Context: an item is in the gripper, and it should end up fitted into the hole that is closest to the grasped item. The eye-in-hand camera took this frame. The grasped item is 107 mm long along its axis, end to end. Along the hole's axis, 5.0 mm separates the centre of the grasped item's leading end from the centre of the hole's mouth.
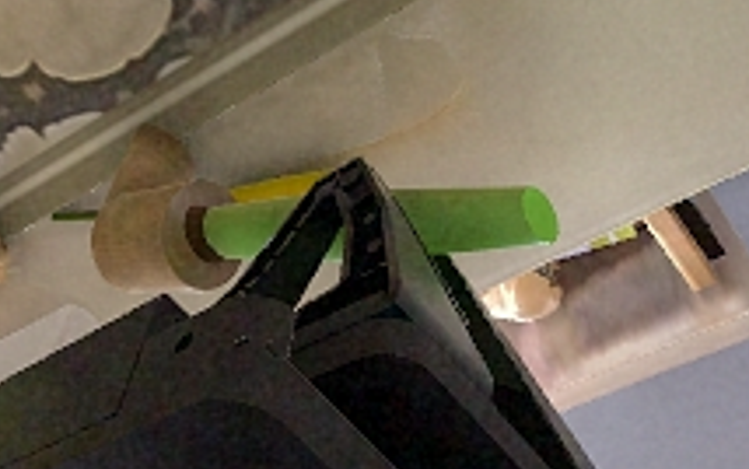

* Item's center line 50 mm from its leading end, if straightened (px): (351, 219)
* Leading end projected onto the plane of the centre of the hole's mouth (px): (207, 234)
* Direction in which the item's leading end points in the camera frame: [-0.54, 0.18, 0.82]
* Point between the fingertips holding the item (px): (369, 214)
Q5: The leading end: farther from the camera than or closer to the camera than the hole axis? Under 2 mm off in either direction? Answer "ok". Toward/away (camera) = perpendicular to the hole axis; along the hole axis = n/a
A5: ok
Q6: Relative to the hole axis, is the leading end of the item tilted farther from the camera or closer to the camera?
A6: Farther
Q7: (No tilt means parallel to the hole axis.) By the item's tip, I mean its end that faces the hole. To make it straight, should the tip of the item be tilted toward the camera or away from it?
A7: The tip should be tilted 7° toward the camera.
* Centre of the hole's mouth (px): (205, 234)
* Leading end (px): (218, 233)
